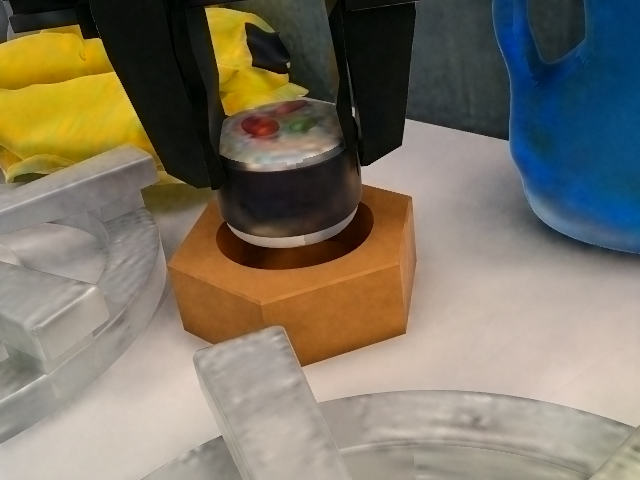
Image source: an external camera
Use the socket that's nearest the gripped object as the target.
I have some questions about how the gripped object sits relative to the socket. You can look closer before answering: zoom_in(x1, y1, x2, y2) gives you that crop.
zoom_in(140, 60, 440, 360)
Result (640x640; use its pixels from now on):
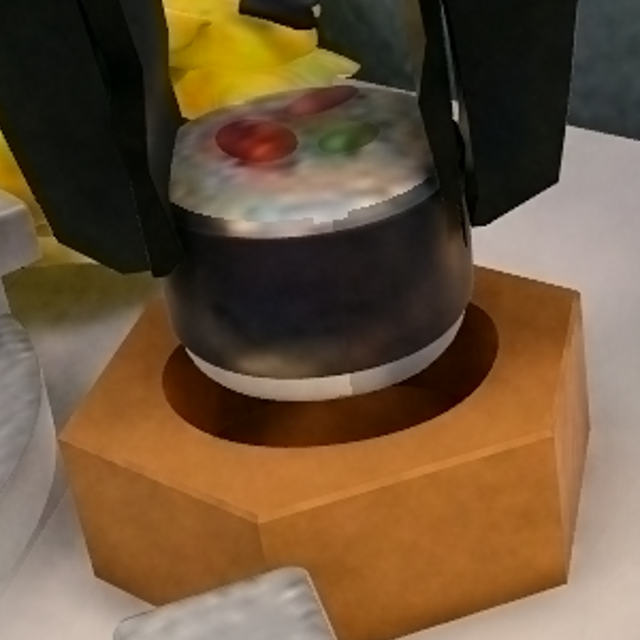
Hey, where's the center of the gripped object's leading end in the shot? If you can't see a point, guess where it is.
[324, 331]
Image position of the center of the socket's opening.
[328, 358]
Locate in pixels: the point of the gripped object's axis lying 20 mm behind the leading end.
[298, 171]
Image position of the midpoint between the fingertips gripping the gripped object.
[313, 220]
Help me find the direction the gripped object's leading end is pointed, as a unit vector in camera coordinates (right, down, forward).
[0.12, 0.83, 0.55]
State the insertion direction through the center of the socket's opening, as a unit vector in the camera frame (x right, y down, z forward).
[0.13, 0.86, 0.49]
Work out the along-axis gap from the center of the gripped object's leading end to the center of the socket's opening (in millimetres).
1.6 mm
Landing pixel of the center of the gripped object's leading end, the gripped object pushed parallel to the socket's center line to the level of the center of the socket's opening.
[326, 344]
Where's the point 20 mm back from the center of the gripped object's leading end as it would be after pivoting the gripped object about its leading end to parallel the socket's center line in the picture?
[297, 166]
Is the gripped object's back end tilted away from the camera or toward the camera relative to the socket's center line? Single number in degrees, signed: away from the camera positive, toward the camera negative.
-4
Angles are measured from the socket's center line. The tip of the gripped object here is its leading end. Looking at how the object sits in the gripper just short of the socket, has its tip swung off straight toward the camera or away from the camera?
Its tip has swung 4° away from the camera.
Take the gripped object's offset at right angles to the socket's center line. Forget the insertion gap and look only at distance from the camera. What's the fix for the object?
Move it toward the camera.
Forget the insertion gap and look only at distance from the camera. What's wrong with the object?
Too far from the camera.
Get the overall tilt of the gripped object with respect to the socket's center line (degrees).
4 deg
